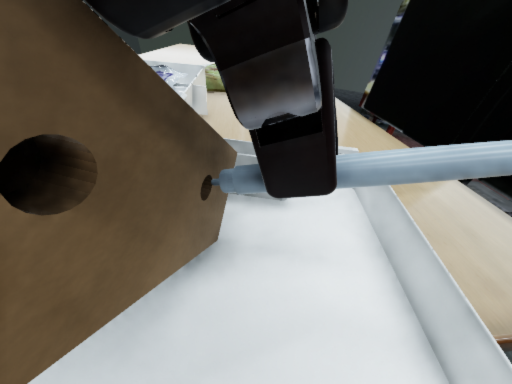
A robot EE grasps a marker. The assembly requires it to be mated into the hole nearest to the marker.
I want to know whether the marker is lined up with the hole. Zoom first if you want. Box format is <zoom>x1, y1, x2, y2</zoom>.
<zoom>160, 130, 260, 230</zoom>
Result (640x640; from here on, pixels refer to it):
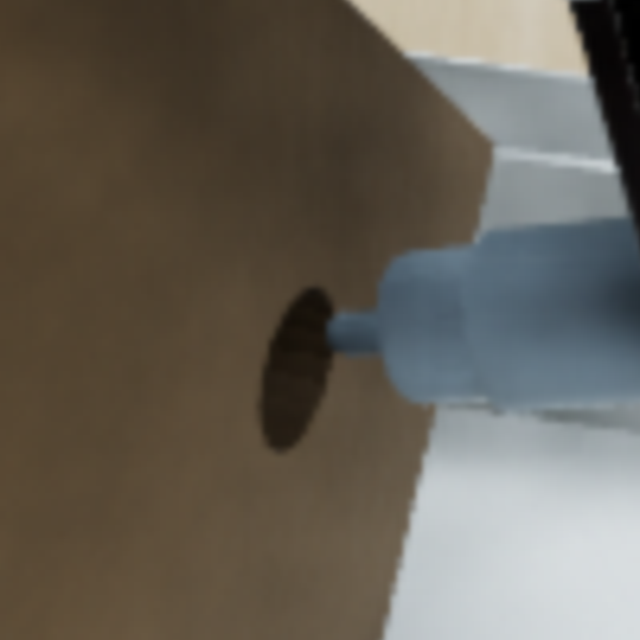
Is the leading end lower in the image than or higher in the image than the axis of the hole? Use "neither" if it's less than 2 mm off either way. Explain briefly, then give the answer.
Leading end at [329, 335], hole at [299, 369]
Gap along the axis ≈ 1.1 mm
Pushed straight in, it lands at [312, 332]
Its miss has a component of 39.9 px toward the top of the picture
Scale that way ≈ 15.37 px/mm
Offset = 39.9 / 15.37 = 2.6 mm
=> higher
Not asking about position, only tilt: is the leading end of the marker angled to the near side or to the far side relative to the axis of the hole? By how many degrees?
far side, 15°
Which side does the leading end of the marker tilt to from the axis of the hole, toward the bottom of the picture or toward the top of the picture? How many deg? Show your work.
Leading end at [329, 335]
20 mm back along its center line: [615, 313]
If it were straight, that would be at [625, 405]
The difference has a component of 83.5 px toward the top of the picture
At about 16.31 px/mm, that's 83.5 / 16.31 = 5.1 mm
Its back end leans asin(5.1 / 20) = 15° that way, so its leading end points toward the bottom of the picture
=> down, 15°
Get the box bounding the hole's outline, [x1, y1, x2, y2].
[259, 286, 334, 452]
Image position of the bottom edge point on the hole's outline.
[279, 453]
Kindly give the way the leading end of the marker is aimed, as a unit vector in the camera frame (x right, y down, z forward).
[-0.93, 0.05, 0.36]
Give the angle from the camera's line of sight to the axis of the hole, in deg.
68°
